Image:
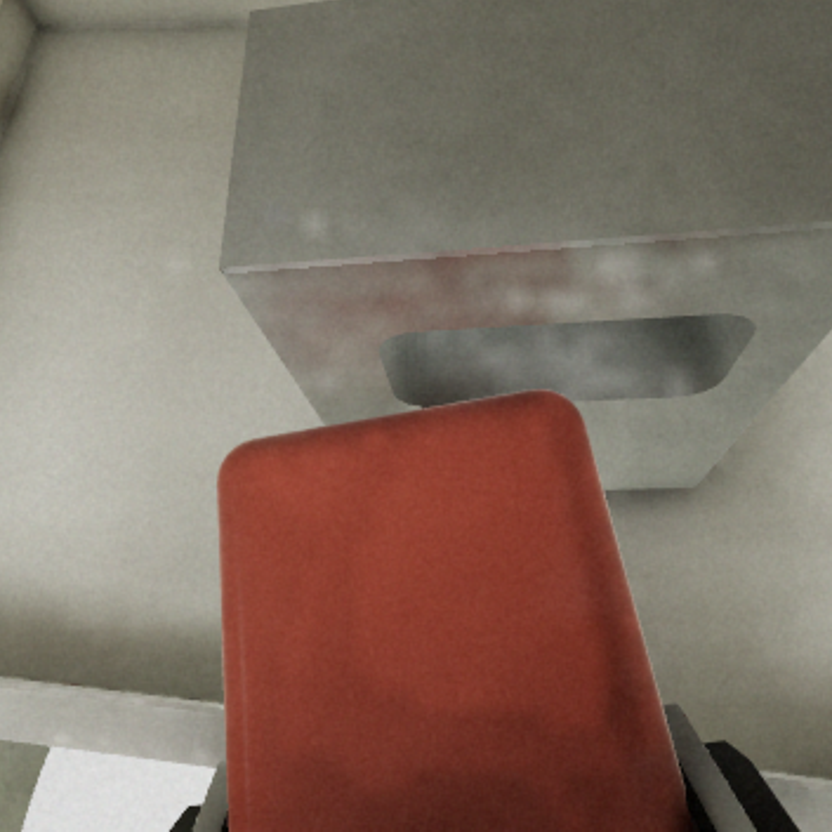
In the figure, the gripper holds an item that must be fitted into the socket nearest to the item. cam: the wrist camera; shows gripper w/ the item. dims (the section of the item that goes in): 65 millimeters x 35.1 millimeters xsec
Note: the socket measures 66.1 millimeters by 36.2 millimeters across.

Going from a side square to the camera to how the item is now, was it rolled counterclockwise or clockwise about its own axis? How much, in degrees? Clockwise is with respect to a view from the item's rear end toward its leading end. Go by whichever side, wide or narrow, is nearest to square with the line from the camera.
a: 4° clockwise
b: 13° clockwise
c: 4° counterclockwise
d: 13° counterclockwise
c
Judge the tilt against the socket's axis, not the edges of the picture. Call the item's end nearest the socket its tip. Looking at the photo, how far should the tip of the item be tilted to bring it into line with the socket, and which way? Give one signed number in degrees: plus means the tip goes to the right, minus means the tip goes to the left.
9°
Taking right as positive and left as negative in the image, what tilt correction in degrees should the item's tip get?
9°
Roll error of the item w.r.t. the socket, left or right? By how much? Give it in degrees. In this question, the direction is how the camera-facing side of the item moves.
Right, 1°
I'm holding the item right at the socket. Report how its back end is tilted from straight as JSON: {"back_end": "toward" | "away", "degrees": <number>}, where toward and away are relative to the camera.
{"back_end": "toward", "degrees": 3}
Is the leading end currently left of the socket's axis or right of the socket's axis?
Left
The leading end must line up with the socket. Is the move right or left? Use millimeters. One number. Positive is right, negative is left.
30.2
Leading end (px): (398, 437)
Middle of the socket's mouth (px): (555, 367)
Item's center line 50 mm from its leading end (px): (440, 720)
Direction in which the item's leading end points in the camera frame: [-0.12, -0.90, 0.43]
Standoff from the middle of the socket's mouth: 14.0 mm
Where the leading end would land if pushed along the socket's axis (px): (399, 370)
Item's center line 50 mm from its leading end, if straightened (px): (394, 723)
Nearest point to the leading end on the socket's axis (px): (560, 435)
